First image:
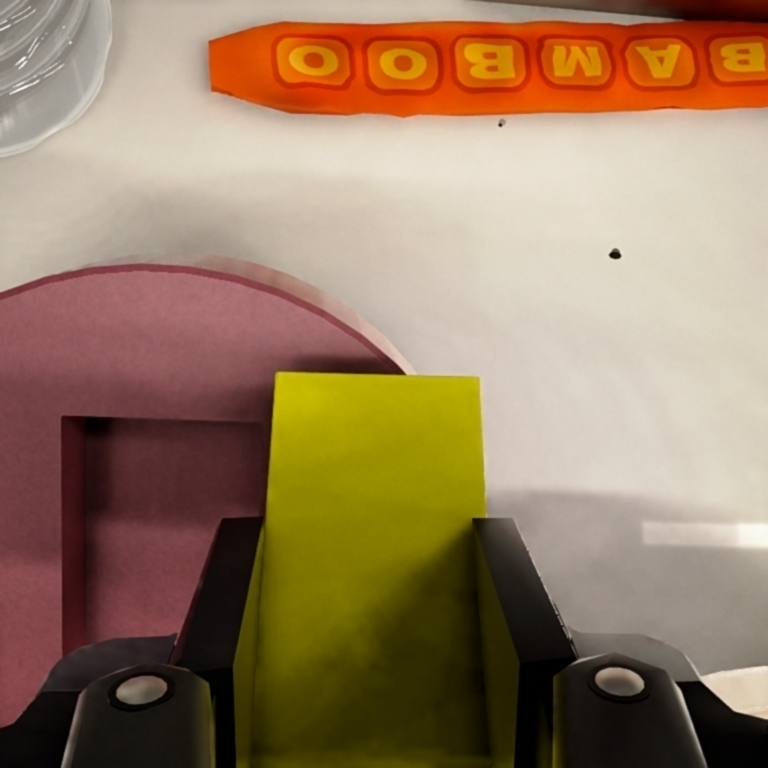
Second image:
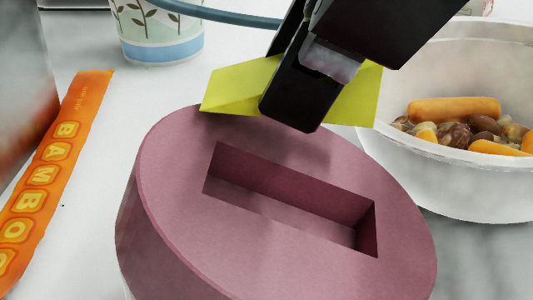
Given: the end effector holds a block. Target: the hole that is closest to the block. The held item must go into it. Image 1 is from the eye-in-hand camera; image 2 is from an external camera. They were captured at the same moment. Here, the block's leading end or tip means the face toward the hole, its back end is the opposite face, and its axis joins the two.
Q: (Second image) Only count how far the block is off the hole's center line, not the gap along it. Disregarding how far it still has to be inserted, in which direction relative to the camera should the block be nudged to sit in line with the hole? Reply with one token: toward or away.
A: toward

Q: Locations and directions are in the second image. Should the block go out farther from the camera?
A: No
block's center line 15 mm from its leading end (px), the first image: [377, 599]
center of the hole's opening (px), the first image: [159, 604]
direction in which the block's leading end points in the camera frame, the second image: [-0.06, 0.82, 0.58]
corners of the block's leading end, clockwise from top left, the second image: [212, 71], [370, 86], [373, 128], [198, 111]
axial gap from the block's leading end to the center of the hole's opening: 16.9 mm
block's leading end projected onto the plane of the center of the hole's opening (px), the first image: [366, 541]
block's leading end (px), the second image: [288, 98]
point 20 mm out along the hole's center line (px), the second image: [317, 152]

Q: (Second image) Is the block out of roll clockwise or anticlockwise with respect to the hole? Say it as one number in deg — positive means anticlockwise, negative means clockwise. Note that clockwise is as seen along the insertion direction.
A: 1

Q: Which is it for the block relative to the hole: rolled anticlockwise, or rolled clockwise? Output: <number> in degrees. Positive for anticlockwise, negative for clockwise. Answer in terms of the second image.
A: 1
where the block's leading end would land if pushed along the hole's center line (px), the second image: [271, 133]
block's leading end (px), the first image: [372, 585]

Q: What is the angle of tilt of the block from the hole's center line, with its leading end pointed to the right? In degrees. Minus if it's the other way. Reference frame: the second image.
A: 17

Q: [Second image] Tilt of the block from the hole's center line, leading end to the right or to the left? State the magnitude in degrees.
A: 17 degrees right
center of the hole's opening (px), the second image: [294, 197]
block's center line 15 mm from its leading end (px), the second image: [291, 61]

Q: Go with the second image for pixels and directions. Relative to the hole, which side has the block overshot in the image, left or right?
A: Left

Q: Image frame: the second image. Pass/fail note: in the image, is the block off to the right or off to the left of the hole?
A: Off to the left
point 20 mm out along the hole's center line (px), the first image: [134, 667]

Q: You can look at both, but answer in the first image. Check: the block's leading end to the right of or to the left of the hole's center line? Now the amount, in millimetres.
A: 31.2 mm right

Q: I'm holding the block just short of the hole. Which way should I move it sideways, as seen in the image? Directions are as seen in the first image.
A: Left.
